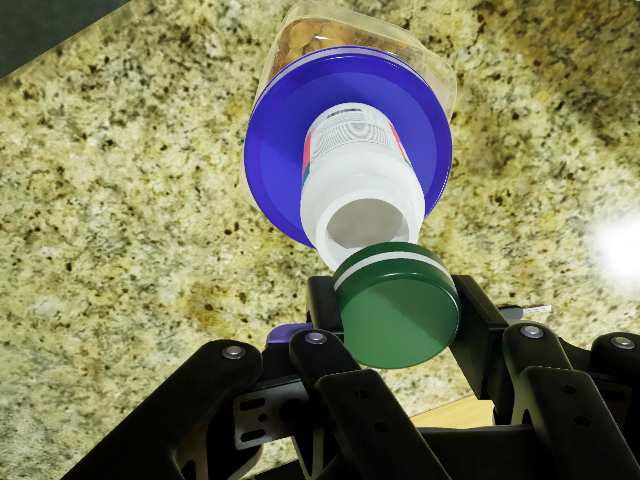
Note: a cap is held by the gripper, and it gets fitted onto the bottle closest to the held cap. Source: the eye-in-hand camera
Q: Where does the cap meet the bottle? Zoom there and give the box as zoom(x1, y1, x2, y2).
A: zoom(230, 140, 480, 390)
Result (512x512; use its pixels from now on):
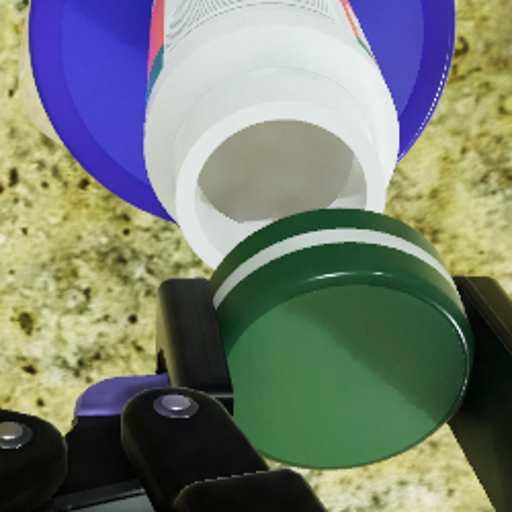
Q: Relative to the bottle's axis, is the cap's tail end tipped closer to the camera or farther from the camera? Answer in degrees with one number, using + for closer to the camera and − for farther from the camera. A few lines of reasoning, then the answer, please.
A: If it were straight, the cap would be seen about 34° from end-on
It's seen about 41° from end-on
Its tail end leans 41 - 34 = 7° farther from the camera, so its leading end points closer to the camera
Final answer: -7
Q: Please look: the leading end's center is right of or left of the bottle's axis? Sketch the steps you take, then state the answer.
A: Leading end at (326, 312), bottle at (280, 198)
Gap along the axis ≈ 36.1 mm
Pushed straight on, it lands at (302, 202)
Its miss has a component of 20.8 px right
Scale that way ≈ 5.6 px/mm
Offset = 20.8 / 5.6 = 3.7 mm
Final answer: right
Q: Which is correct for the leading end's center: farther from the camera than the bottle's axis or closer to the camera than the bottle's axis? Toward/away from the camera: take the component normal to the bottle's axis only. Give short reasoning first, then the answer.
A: Leading end at (326, 312), bottle at (280, 198)
Gap along the axis ≈ 36.1 mm
Pushed straight on, it lands at (302, 202)
Its miss has a component of 7.7 px farther from the camera
Scale that way ≈ 4.92 px/mm
Offset = 7.7 / 4.92 = 1.6 mm
Final answer: farther
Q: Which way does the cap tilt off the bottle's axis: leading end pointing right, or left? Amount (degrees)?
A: left, 1°
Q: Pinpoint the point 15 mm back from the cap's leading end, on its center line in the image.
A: (342, 380)
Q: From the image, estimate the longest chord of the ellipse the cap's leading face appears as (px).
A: 255 px
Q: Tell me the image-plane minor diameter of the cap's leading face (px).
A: 193 px
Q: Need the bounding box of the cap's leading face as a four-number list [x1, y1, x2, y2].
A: [200, 208, 453, 404]
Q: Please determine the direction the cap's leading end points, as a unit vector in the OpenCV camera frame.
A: [-0.04, -0.56, 0.83]
